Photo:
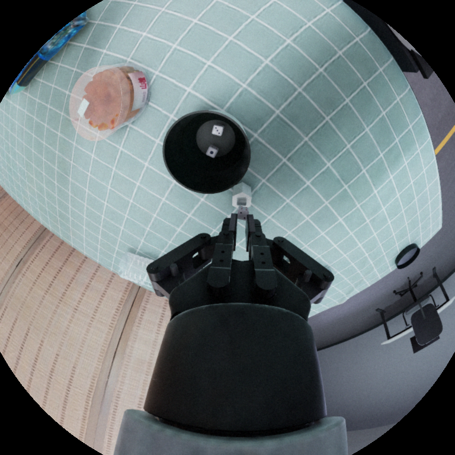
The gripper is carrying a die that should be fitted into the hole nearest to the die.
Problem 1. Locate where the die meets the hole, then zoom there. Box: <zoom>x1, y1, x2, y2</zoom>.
<zoom>180, 150, 280, 250</zoom>
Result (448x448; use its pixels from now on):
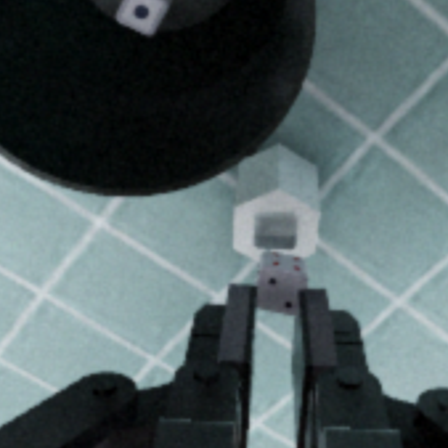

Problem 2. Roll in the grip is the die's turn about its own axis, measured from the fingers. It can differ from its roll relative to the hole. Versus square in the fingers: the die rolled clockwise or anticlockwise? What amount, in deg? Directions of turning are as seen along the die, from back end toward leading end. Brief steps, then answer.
Across its leading end, its midline runs from (257, 267) to (302, 277)
Square in the fingers, that would run from (256, 270) to (303, 273)
So it's rolled about 11° clockwise
=> 11° clockwise

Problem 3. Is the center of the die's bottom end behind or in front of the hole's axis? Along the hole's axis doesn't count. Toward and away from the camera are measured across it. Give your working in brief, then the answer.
Leading end at (280, 272), hole at (275, 230)
Gap along the axis ≈ 28.6 mm
Pushed straight in, it lands at (280, 211)
Its miss has a component of 19.7 px toward the viewer
Scale that way ≈ 3.14 px/mm
Offset = 19.7 / 3.14 = 6.3 mm
=> in front

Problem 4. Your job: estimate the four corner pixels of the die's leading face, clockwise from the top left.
(262, 246), (308, 256), (297, 297), (252, 287)

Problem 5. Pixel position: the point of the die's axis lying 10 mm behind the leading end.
(280, 290)

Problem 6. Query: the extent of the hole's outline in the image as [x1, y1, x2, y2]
[252, 210, 299, 250]

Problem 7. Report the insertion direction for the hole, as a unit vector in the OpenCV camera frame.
[0.08, -0.65, 0.76]

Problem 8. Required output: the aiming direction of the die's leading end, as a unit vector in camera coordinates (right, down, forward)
[0.07, -0.51, 0.86]

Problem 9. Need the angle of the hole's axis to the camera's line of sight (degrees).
32
